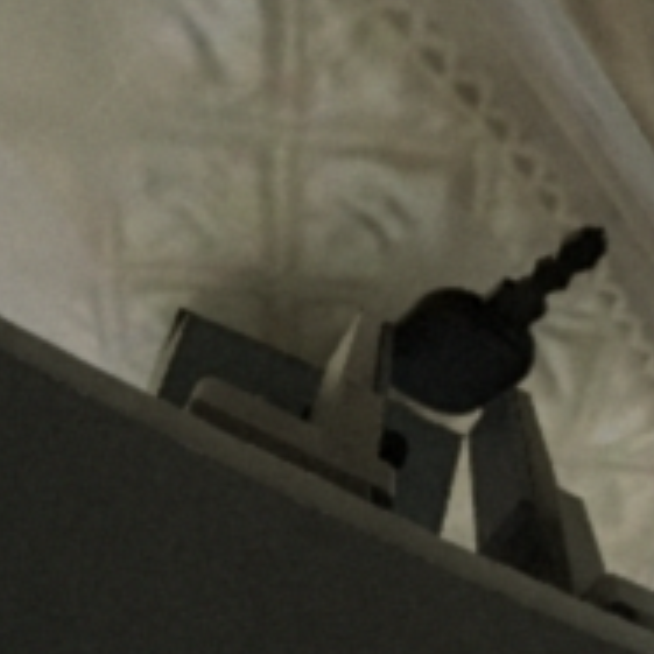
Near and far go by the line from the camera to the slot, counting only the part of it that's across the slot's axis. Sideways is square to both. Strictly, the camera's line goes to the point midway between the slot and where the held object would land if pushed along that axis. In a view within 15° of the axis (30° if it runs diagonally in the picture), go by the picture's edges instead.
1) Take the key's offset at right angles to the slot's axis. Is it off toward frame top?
Yes
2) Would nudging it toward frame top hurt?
Yes
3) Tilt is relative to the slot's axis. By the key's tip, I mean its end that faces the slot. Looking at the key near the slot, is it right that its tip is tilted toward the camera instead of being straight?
Yes
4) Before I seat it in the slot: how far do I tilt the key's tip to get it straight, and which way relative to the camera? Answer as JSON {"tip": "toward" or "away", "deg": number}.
{"tip": "away", "deg": 4}
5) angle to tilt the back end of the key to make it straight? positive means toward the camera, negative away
+4°
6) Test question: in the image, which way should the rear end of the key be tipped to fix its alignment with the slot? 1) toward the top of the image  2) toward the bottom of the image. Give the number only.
2
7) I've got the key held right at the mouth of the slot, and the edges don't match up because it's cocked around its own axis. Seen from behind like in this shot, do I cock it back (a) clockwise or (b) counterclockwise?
b
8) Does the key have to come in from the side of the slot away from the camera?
Yes
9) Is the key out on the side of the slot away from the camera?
Yes
